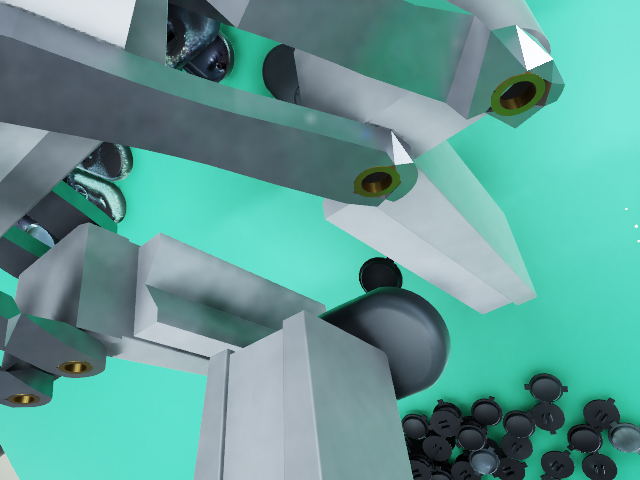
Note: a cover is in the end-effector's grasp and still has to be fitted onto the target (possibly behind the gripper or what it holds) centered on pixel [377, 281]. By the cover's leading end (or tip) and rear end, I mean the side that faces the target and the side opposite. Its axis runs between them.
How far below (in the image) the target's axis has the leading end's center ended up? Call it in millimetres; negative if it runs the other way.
+4
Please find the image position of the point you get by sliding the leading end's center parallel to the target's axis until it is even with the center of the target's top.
(389, 299)
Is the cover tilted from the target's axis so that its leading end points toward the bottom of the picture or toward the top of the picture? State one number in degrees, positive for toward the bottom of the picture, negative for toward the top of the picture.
0
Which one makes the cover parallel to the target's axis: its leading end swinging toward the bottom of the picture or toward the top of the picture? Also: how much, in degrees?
0 deg
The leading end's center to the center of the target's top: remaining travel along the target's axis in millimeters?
32 mm
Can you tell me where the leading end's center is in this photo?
(345, 359)
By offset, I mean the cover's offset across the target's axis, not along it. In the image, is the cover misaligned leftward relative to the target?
No
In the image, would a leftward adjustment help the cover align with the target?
Yes
